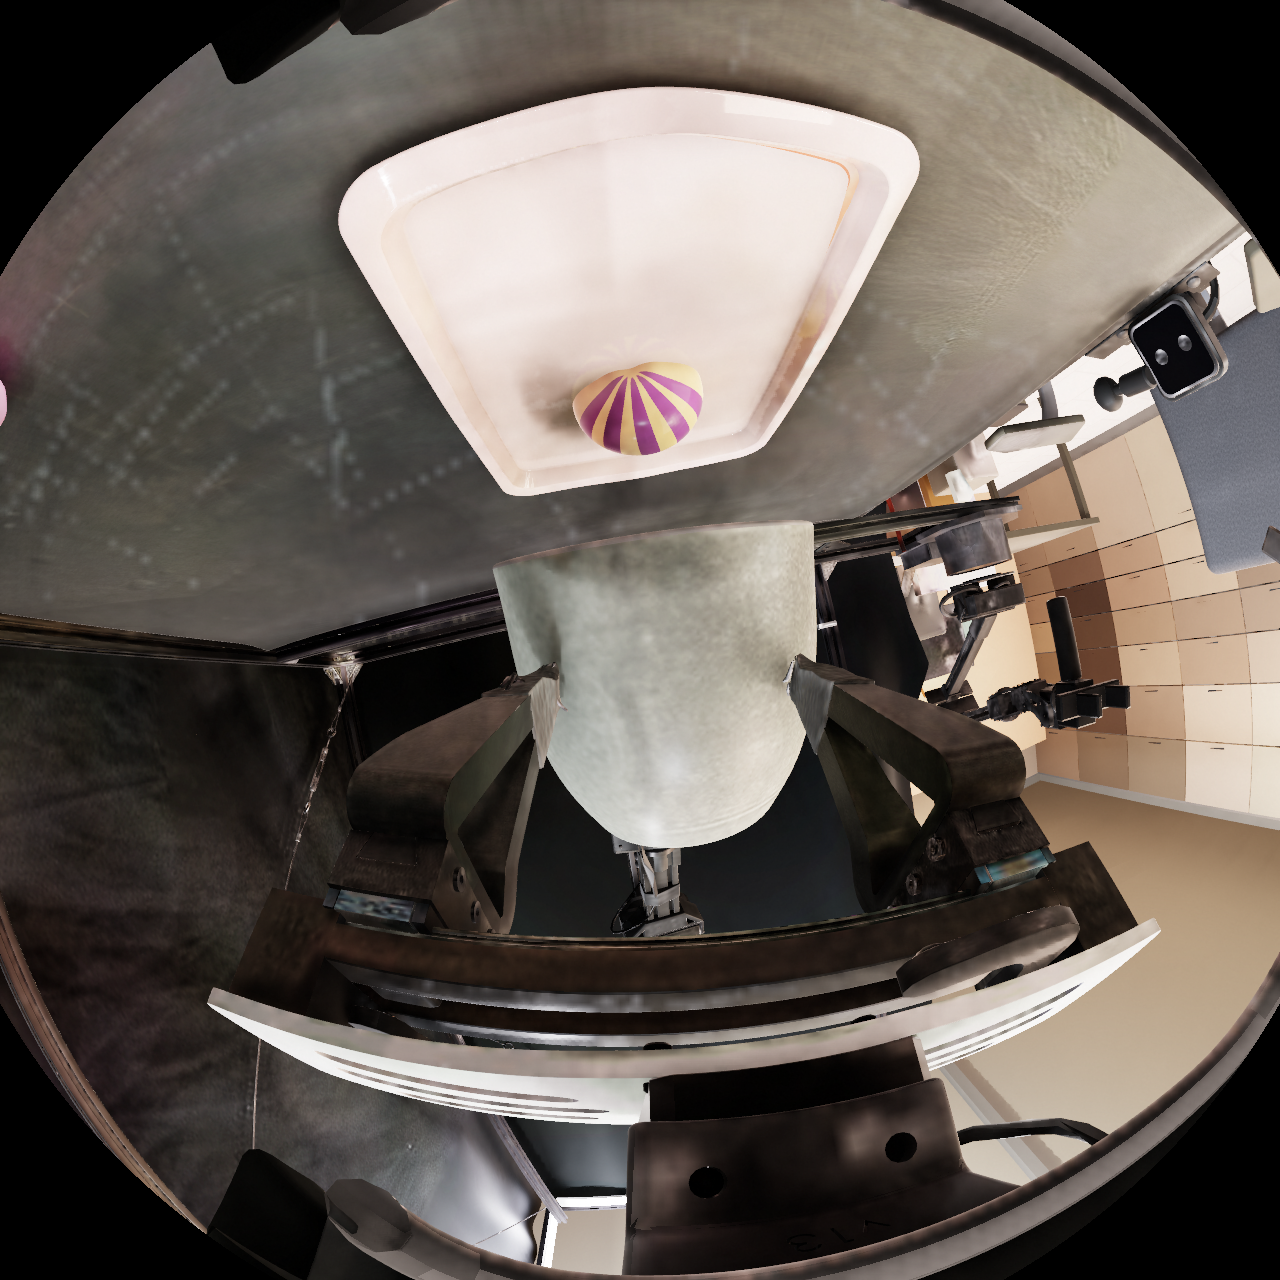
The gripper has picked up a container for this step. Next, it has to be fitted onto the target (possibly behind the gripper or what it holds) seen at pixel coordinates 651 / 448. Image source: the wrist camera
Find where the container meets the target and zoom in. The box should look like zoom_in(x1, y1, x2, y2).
zoom_in(340, 360, 900, 920)
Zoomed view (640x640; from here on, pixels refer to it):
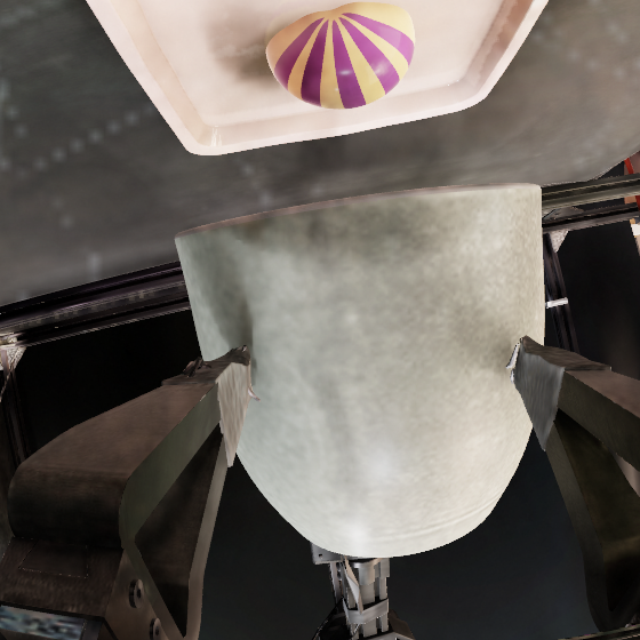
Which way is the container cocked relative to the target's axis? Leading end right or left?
right
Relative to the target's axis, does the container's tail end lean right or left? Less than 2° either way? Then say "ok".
left
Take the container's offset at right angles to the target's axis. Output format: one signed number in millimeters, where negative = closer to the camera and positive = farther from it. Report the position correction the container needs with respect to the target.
3.2
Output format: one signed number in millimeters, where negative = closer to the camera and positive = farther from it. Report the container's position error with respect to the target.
-3.2
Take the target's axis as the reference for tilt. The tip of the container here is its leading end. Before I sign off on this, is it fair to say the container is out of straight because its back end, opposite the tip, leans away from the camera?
Yes
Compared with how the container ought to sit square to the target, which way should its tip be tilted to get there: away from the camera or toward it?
Away from the camera
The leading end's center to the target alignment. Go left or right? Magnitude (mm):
7.8 mm right
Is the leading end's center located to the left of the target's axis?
yes
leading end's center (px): (358, 205)
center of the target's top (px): (356, 101)
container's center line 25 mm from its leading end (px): (368, 277)
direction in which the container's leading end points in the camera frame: [-0.13, -0.98, -0.14]
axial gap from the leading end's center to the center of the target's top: 40.1 mm
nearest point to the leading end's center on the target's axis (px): (381, 203)
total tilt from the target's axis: 13°
